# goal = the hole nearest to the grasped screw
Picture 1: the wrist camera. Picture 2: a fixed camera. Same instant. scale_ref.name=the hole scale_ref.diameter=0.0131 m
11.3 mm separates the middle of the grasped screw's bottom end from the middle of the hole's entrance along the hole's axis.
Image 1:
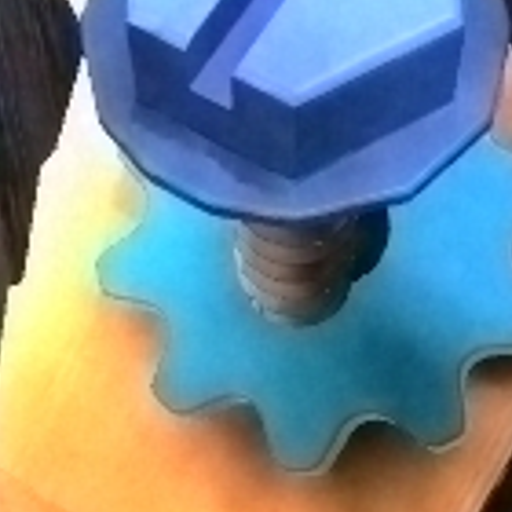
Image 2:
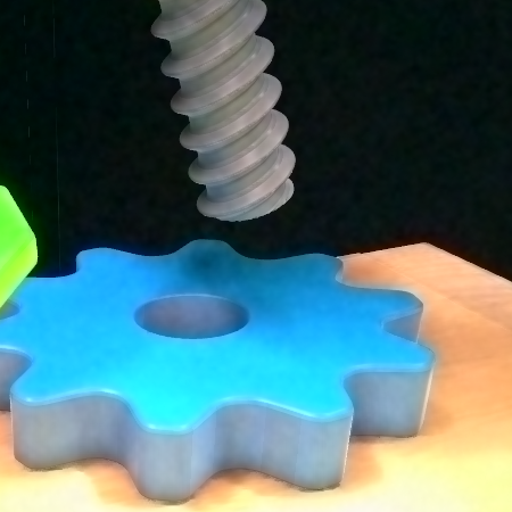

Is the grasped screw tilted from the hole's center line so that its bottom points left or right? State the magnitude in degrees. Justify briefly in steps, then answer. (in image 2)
Bottom at [246, 203]
20 mm back along its center line: [205, 27]
If it were straight, that would be at [260, 10]
The difference has a component of 53.9 px left
At about 9.95 px/mm, that's 53.9 / 9.95 = 5.4 mm
Its top leans asin(5.4 / 20) = 16° that way, so its bottom points right
Answer: Right, 16°
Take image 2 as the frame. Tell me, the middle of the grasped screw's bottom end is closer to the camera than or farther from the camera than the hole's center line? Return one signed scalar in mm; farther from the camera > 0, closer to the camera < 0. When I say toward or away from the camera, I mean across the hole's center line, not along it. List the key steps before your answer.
Image 2: bottom at [246, 203], hole at [191, 314]
Image 1: bottom at [298, 282], hole at [330, 228]
Let g be the gap along the axis, d the offset away from image 2's camera, and s the offset to the right in image 2
s ≈ 5.5 mm
In image 2 it looks 12.6 mm out along the axis: 0.92 g + 0.39 d - 0.01 s = 12.6
In image 1 it looks -2.5 mm out along the axis: 0.23 g - 0.97 d + 0.08 s = -2.5
Solving: g = 11.3 mm, d = 5.7 mm
Answer: 5.7
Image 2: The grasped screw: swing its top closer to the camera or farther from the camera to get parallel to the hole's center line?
Farther
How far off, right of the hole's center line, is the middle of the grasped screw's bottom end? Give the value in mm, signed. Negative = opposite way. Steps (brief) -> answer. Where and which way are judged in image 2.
Bottom at [246, 203], hole at [191, 314]
Gap along the axis ≈ 11.3 mm
Pushed straight in, it lands at [239, 297]
Its miss has a component of 46.8 px right
Scale that way ≈ 8.57 px/mm
Offset = 46.8 / 8.57 = 5.5 mm
Answer: 5.5
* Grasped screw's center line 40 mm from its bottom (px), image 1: [301, 81]
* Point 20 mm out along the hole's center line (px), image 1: [302, 191]
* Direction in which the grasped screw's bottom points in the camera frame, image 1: [0.03, 0.55, 0.83]
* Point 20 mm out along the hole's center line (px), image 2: [199, 138]
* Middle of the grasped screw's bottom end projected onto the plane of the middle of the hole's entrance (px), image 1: [314, 297]
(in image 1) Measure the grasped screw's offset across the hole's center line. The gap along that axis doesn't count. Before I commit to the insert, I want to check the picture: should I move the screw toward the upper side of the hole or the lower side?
Move it toward the upper side in the picture.
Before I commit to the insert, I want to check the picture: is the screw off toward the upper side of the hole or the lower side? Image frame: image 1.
It's off toward the lower side in the picture.
